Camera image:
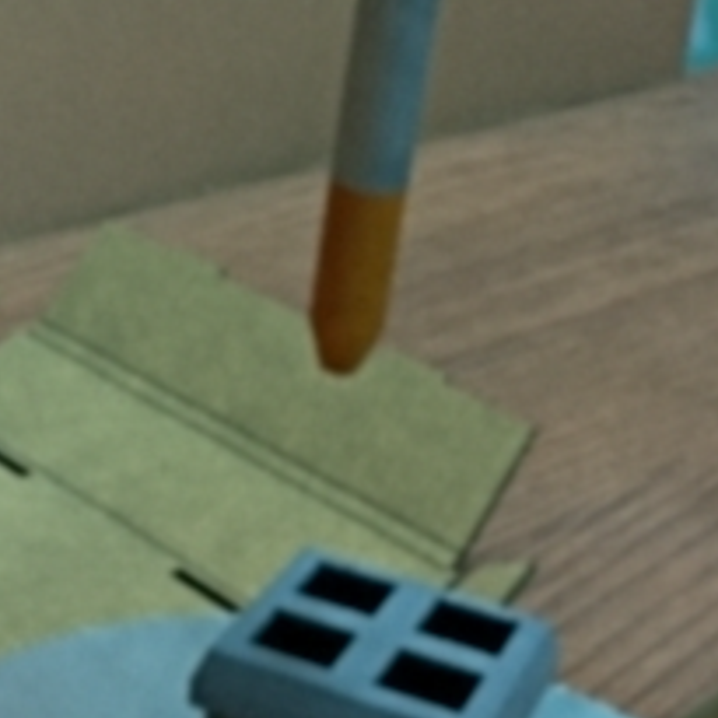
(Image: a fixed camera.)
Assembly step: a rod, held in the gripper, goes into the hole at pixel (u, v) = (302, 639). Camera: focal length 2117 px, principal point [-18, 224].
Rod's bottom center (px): [338, 370]
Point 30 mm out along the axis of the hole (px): [363, 220]
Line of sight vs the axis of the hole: 60 deg
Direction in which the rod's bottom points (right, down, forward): [-0.07, 0.91, 0.40]
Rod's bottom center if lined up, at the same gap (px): [335, 409]
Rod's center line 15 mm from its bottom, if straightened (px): [368, 158]
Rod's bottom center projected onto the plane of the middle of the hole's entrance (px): [305, 592]
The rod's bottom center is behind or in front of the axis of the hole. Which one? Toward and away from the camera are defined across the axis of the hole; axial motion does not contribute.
Behind
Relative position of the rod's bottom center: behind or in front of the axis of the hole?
Behind
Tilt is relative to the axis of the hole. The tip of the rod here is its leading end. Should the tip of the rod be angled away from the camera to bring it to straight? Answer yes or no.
no
